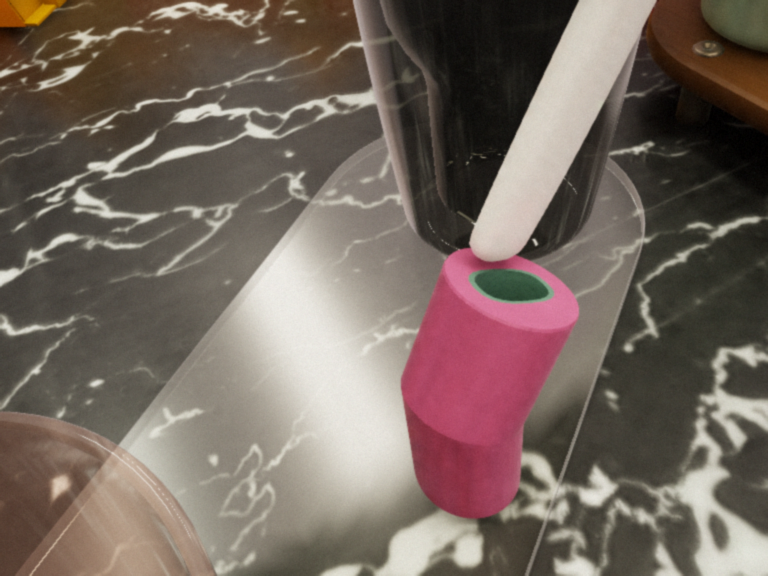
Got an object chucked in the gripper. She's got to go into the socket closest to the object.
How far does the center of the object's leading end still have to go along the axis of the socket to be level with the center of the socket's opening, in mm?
1 mm
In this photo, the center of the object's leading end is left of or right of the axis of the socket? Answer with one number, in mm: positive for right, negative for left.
-6
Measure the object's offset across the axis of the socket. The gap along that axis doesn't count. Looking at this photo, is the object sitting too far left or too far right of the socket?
It's sitting too far left.
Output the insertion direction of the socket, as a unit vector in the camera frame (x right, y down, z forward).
[-0.27, 0.81, 0.51]
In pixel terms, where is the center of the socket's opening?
(511, 285)
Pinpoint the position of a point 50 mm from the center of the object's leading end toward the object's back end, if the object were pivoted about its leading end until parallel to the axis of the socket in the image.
(589, 14)
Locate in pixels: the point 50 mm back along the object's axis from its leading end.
(606, 22)
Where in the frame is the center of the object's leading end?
(488, 259)
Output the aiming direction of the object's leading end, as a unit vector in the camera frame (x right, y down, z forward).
[-0.31, 0.77, 0.55]
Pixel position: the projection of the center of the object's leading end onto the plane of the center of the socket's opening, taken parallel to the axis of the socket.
(486, 265)
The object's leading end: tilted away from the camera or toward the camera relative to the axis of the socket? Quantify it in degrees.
Away, 2°
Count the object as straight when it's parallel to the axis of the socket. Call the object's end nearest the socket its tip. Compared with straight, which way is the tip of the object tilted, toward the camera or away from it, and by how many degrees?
Away from the camera, 2°
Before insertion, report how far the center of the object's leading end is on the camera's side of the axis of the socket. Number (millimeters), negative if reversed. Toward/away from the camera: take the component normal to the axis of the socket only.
-4
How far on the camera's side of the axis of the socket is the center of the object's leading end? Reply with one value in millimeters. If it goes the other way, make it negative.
-4
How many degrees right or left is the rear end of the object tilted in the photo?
4° right.
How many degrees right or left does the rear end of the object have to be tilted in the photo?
4° left.
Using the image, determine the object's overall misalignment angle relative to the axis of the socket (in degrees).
4°
